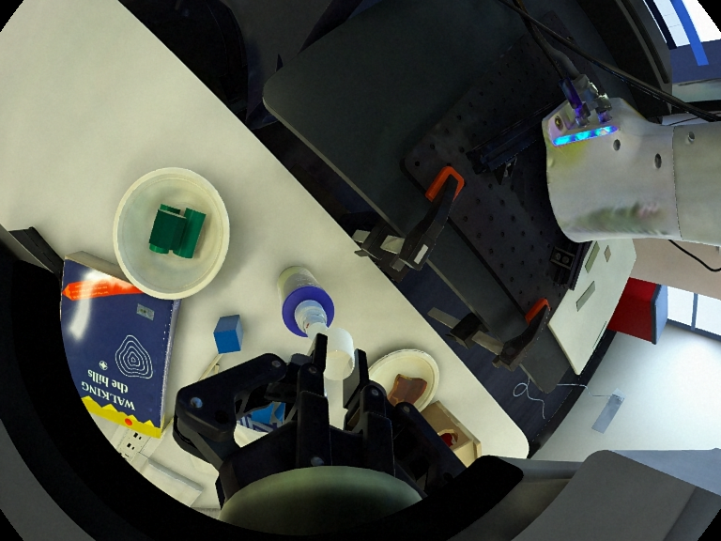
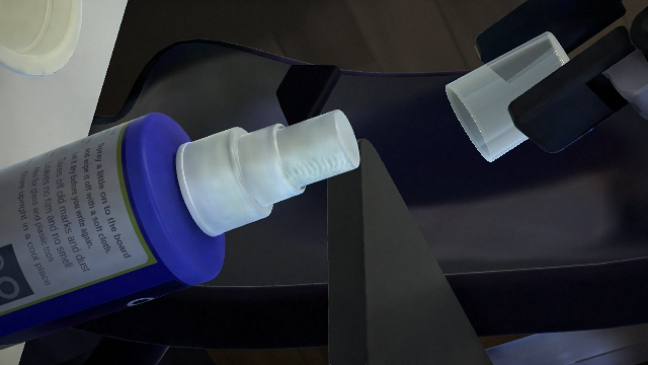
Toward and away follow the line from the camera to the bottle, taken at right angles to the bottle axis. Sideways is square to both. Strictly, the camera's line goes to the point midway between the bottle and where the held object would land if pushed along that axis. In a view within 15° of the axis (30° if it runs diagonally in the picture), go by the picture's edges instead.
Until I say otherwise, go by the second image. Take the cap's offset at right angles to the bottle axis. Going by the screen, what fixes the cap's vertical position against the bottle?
Bring it higher

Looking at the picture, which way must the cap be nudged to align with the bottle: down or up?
Up

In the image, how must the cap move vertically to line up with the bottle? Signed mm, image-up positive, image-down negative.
+7 mm

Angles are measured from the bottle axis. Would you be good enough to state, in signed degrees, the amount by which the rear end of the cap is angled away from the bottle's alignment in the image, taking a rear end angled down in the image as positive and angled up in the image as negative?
-11°

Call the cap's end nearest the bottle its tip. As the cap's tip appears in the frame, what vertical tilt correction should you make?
Tip tilted up

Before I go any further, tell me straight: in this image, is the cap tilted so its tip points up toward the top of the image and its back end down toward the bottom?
No

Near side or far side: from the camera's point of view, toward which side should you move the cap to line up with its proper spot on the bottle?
Near side

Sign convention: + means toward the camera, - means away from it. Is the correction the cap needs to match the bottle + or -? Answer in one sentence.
The correction is +.
